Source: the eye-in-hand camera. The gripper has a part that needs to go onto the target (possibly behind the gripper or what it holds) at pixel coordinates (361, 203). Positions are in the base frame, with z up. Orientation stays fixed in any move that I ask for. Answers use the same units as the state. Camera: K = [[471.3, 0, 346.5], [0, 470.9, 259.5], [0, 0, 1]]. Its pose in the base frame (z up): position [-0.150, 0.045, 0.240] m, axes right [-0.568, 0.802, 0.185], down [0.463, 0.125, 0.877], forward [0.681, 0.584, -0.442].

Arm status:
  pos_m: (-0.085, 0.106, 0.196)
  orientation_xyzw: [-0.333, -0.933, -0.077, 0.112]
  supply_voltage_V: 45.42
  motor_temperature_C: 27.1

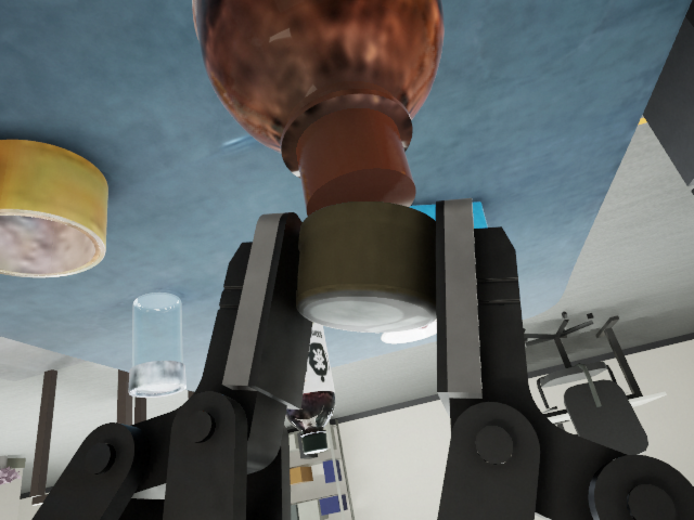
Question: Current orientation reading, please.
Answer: [-0.333, -0.933, -0.077, 0.112]
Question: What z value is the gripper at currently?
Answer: 0.196 m
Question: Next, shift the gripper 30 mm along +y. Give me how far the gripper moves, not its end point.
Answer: (0.000, 0.030, 0.000)
